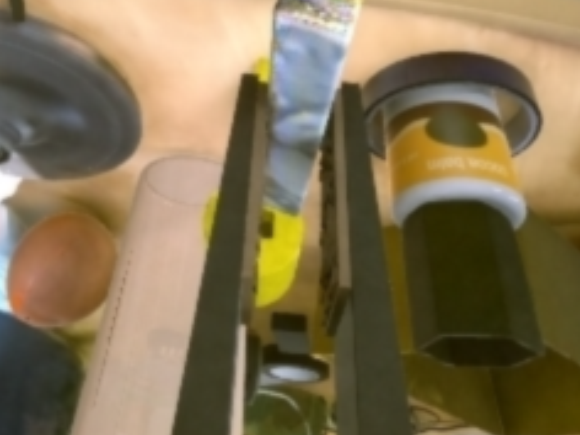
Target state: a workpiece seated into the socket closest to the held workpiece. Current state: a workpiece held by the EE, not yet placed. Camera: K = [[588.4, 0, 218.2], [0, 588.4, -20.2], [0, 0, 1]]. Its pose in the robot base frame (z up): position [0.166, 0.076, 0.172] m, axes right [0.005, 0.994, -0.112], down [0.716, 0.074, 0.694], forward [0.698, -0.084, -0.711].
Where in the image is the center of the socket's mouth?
(253, 222)
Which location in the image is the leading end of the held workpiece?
(282, 198)
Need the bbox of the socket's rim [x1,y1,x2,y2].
[231, 206, 274, 239]
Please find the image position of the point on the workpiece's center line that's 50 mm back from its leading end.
(292, 144)
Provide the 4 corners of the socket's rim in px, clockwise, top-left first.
(234, 206), (274, 211), (273, 239), (231, 234)
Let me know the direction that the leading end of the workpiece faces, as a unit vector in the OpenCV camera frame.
[0.04, 0.58, 0.81]
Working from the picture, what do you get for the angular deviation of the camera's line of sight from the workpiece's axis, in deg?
16°
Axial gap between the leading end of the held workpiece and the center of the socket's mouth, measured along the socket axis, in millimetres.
29.3 mm
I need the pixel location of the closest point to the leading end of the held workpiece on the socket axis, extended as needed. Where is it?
(256, 185)
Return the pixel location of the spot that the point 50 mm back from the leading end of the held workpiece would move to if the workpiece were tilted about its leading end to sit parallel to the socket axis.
(295, 114)
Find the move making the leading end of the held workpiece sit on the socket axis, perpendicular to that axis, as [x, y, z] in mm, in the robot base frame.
[0.0, -8.8, -3.7]
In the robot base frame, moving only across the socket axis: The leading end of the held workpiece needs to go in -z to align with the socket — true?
Yes
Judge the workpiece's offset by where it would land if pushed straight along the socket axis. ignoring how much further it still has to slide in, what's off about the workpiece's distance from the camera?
it's too close
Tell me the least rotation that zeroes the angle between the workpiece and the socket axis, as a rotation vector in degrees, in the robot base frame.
[0, -10, -1]
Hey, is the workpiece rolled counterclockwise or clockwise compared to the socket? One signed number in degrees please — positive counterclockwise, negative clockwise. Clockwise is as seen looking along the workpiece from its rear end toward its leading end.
-15
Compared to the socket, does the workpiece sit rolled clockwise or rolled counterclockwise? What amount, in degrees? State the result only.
Clockwise, 15°
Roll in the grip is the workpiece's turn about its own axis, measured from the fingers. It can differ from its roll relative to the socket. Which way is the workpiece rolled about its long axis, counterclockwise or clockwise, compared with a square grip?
Clockwise
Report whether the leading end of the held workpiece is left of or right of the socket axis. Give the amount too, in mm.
Right, 9.0 mm
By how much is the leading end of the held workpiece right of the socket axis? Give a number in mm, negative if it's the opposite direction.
9.0
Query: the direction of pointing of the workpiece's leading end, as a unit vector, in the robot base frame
[0.98, 0.01, -0.18]
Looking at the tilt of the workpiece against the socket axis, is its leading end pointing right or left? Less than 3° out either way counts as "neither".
neither
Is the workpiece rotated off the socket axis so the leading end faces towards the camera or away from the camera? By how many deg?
Away, 10°
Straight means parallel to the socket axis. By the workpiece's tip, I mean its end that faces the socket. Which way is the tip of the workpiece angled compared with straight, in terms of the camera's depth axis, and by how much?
Away from the camera, 10°
